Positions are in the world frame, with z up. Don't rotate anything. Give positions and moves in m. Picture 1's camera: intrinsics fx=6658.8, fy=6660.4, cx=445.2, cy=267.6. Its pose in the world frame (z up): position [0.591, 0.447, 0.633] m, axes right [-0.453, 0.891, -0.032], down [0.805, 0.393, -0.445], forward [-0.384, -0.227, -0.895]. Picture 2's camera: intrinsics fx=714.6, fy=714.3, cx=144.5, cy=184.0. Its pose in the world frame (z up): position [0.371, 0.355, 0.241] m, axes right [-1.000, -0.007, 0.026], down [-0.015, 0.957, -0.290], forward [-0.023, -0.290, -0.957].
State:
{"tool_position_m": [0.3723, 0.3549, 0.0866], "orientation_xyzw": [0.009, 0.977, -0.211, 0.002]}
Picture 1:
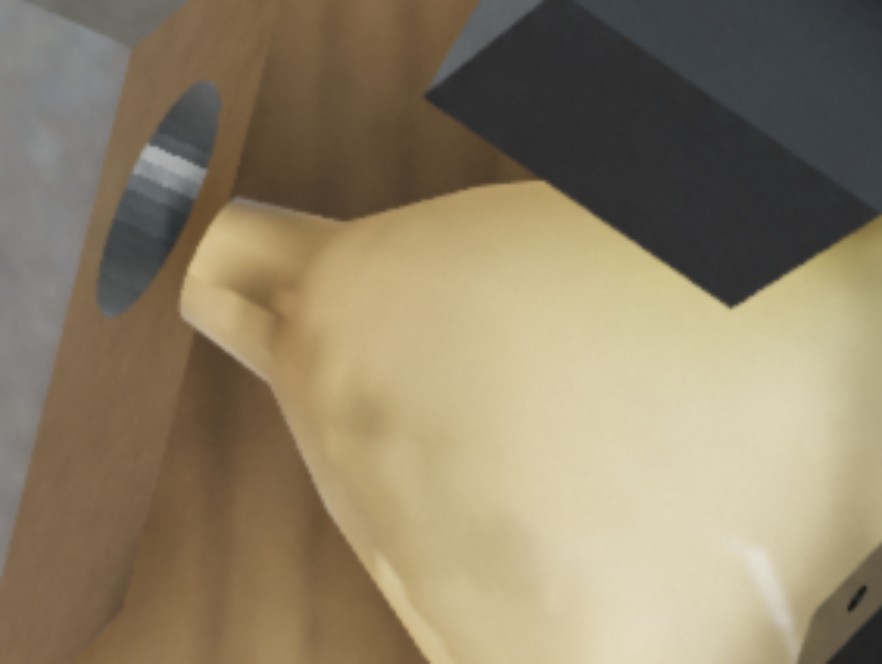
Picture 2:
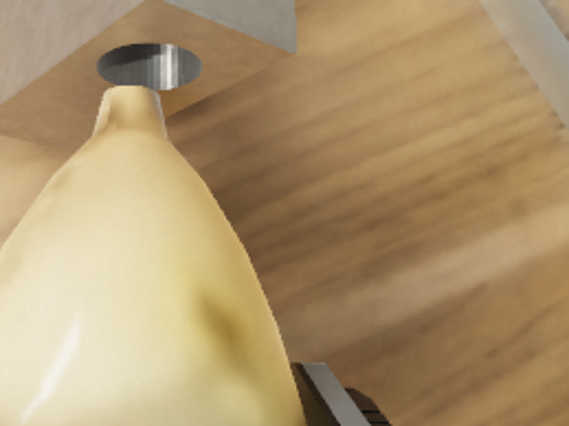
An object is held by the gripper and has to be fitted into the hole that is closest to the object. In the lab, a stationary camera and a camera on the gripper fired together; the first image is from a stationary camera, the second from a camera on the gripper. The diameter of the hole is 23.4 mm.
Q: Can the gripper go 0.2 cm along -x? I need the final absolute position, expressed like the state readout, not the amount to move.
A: [0.3703, 0.3549, 0.0866]
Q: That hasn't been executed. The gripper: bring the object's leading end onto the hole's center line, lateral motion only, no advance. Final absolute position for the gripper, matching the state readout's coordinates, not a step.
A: [0.3685, 0.3549, 0.0850]
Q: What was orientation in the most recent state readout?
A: [0.009, 0.977, -0.211, 0.002]
